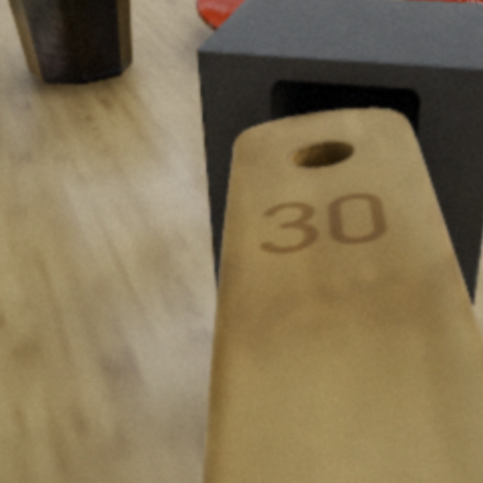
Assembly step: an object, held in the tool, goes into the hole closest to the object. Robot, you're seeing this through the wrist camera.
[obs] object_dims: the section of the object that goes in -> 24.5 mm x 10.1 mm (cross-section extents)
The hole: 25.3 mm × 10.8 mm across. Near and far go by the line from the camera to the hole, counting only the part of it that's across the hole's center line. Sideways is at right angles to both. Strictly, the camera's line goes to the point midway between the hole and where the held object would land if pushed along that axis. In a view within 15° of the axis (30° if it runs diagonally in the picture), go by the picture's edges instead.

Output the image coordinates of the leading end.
(321, 137)
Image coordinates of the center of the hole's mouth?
(343, 115)
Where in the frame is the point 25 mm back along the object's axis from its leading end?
(330, 220)
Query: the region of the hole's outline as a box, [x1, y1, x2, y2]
[269, 79, 421, 150]
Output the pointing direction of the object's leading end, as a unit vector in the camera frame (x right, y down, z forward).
[-0.03, -0.50, 0.86]
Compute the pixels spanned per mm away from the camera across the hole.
5.5
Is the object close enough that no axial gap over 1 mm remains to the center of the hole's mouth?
no
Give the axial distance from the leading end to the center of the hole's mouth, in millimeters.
18 mm
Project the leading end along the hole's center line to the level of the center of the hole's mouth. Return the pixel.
(341, 92)
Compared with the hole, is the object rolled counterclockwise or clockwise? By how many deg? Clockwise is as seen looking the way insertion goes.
counterclockwise, 8°
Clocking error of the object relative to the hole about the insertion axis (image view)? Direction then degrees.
CCW 8 deg
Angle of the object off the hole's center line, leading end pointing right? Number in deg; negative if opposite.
-12
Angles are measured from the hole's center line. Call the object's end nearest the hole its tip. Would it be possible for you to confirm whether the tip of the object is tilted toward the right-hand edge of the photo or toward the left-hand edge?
It is tilted toward the left-hand edge.
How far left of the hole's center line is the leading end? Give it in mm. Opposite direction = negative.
2
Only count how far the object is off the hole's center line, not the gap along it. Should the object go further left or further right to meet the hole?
right
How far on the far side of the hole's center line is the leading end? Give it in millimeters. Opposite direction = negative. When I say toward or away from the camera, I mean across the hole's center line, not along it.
-4
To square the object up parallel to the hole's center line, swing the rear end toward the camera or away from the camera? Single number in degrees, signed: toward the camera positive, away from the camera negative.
-6
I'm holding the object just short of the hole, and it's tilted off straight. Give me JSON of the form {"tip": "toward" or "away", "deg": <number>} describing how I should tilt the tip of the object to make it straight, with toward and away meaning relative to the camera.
{"tip": "toward", "deg": 6}
